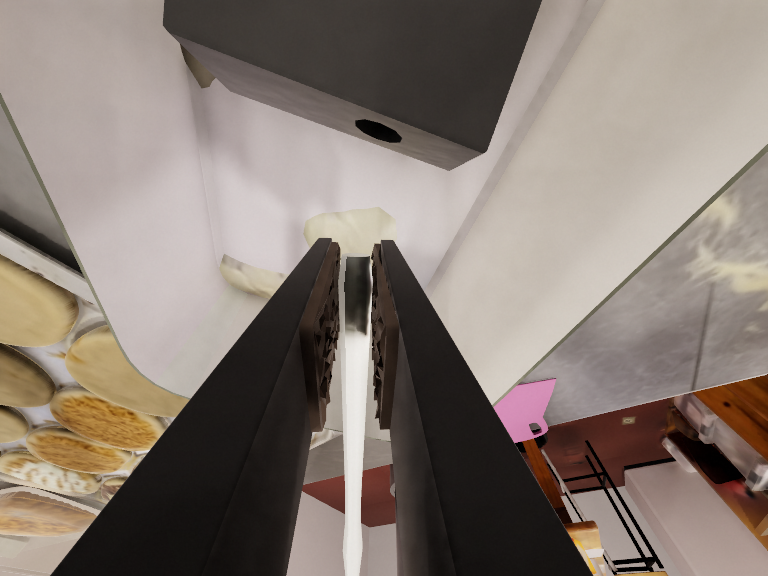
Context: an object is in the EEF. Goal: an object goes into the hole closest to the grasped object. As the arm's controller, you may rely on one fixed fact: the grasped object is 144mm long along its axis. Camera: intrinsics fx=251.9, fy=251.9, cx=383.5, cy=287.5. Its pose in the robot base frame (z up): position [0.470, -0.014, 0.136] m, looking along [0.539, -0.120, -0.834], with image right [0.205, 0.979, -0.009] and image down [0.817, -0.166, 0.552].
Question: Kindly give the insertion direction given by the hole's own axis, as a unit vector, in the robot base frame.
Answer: [-0.83, 0.47, -0.32]
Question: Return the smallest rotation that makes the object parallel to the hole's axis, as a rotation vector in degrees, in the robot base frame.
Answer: [4, -2, -14]
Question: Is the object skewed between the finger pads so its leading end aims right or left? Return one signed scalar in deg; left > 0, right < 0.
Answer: -1
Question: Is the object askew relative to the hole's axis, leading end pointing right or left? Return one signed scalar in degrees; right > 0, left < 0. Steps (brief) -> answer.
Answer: Leading end at x=356, y=254
50 mm back along its center line: x=353, y=407
If it were straight, that would be at x=315, y=403
The difference has a component of 37.9 px right
At about 3.08 px/mm, that's 37.9 / 3.08 = 12.3 mm
Its tail end leans asin(12.3 / 50) = 14° that way, so its leading end points left
Answer: -14
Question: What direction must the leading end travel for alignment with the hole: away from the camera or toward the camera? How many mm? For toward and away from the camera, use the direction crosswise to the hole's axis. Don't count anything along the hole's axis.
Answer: Toward, 1.9 mm
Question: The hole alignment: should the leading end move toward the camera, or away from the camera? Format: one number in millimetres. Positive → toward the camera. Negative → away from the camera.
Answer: 1.9
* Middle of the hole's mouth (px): x=378, y=132
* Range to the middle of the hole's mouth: 7.1 cm
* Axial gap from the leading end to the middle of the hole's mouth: 30.1 mm
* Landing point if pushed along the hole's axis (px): x=387, y=138
